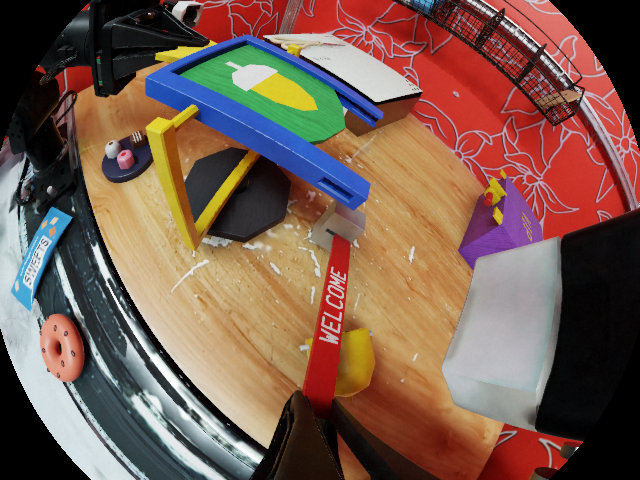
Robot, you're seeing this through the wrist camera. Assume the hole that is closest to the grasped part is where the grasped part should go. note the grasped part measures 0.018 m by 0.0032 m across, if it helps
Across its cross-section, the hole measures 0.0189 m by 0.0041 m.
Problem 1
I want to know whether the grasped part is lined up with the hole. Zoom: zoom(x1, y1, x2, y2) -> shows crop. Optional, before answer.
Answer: zoom(280, 220, 380, 320)
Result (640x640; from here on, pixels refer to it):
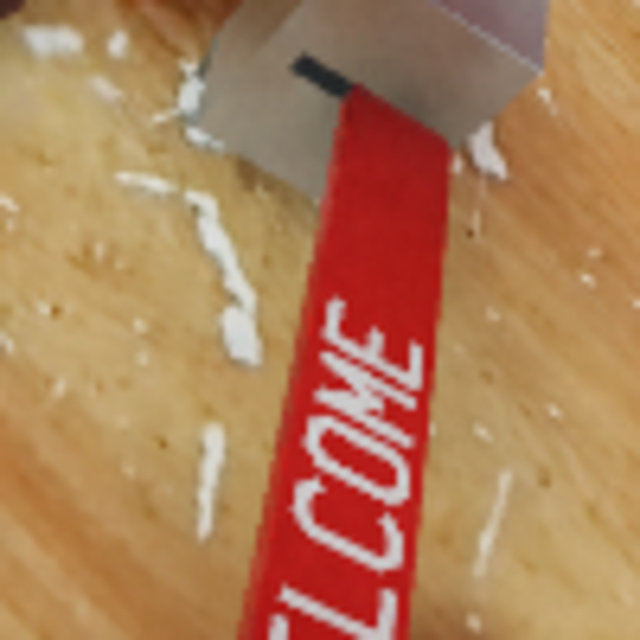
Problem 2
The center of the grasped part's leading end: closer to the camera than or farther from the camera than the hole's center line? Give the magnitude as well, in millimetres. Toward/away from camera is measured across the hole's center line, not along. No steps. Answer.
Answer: Closer, 1 mm
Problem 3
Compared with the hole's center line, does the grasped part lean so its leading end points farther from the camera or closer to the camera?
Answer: Farther
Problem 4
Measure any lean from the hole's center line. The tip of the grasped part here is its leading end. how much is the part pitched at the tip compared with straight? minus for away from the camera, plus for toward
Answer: -7°
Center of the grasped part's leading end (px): (399, 113)
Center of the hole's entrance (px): (348, 92)
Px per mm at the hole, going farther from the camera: 5.0
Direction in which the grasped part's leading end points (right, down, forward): [0.15, -0.58, 0.80]
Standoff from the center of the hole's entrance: 4 mm
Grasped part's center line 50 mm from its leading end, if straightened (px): (349, 385)
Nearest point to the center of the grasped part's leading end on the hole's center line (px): (345, 109)
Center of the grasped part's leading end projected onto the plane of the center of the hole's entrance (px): (402, 96)
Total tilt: 7°
